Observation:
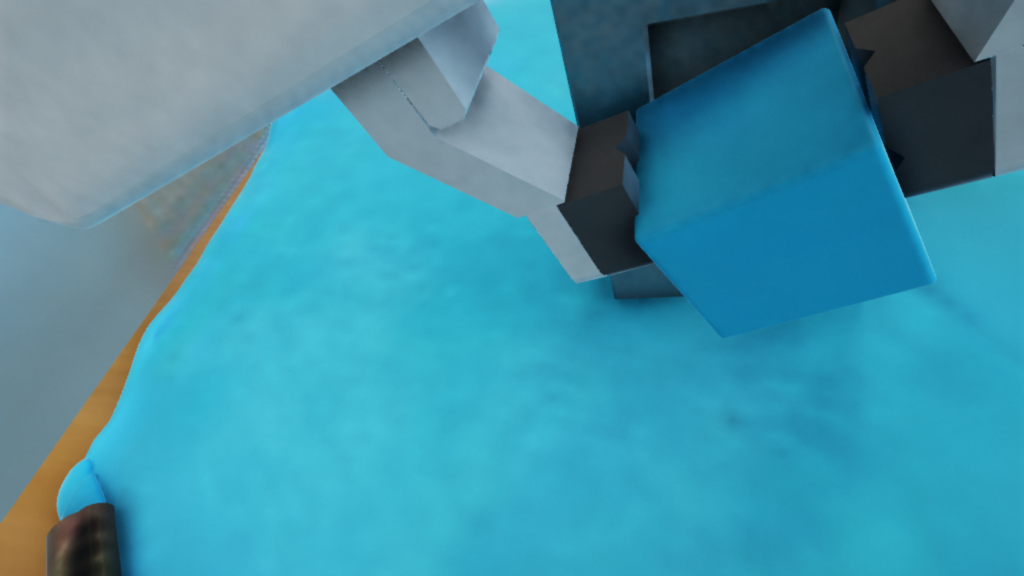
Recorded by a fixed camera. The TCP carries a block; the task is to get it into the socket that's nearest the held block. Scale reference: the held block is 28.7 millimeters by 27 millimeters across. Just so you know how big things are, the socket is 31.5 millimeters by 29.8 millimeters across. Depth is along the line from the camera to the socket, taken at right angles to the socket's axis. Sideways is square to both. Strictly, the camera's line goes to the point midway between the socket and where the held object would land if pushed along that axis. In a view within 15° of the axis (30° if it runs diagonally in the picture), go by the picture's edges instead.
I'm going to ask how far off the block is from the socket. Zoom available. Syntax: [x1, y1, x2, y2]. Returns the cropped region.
[550, 0, 990, 440]
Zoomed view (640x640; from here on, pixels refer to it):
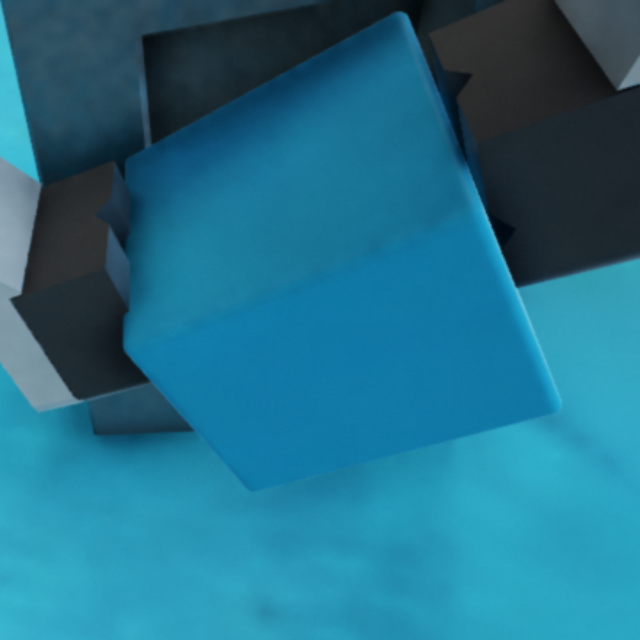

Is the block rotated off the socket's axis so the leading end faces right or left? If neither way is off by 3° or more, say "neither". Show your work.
Leading end at [302, 181]
20 mm back along its center line: [327, 312]
If it were straight, that would be at [326, 314]
The difference has a component of 1.5 px right
At about 11.66 px/mm, that's 1.5 / 11.66 = 0.1 mm
Its back end leans asin(0.1 / 20) = 0° that way
Answer: neither

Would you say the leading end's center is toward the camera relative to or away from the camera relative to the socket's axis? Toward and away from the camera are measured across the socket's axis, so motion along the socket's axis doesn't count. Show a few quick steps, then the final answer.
Leading end at [302, 181], socket at [290, 136]
Gap along the axis ≈ 5.7 mm
Pushed straight in, it lands at [296, 149]
Its miss has a component of 14.1 px away from the camera
Scale that way ≈ 7.31 px/mm
Offset = 14.1 / 7.31 = 1.9 mm
Answer: Away

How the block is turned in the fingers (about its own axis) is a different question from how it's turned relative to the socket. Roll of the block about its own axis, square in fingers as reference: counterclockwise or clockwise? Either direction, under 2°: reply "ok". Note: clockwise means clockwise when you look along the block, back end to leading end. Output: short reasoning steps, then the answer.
Across its leading end, its midline runs from [180, 238] to [447, 114]
Square in the fingers, that would run from [173, 226] to [451, 129]
So it's rolled about 8° counterclockwise
Answer: Counterclockwise

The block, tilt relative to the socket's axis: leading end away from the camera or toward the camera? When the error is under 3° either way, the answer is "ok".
ok

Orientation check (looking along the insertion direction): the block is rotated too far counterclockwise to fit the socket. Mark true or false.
True

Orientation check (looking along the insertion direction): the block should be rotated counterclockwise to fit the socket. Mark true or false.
False

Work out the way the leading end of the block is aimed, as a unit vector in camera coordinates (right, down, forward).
[0.14, -0.79, 0.60]

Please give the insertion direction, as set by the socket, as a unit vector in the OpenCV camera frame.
[0.14, -0.80, 0.59]

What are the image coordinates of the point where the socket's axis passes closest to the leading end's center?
[296, 168]
